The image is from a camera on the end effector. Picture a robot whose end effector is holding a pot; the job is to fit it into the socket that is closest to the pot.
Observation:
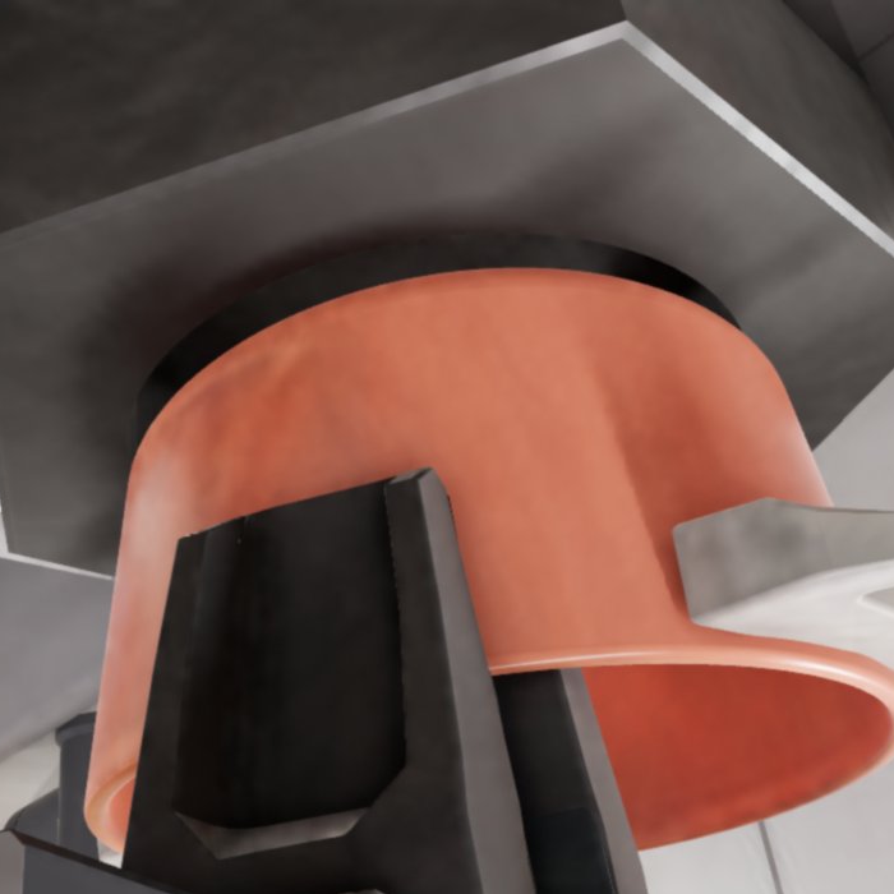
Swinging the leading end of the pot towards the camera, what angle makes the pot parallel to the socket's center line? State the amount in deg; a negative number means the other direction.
0
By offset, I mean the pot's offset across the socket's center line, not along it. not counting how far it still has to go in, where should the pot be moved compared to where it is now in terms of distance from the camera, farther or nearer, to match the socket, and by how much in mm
farther, 10.1 mm
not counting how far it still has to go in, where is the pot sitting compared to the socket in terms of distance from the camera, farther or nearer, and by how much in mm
nearer, 10.1 mm
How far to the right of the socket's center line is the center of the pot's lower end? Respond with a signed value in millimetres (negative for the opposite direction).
1.4
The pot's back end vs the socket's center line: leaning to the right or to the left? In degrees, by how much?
1 degree left
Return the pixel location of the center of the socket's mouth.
[439, 442]
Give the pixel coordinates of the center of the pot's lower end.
[452, 458]
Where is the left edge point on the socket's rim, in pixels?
[142, 489]
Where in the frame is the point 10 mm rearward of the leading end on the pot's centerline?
[462, 529]
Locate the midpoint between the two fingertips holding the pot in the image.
[345, 523]
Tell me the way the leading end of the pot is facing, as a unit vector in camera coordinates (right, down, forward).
[-0.09, -0.87, 0.48]
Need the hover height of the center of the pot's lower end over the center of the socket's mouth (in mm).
8.6
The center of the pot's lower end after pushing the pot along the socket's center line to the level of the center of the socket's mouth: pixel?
[443, 401]
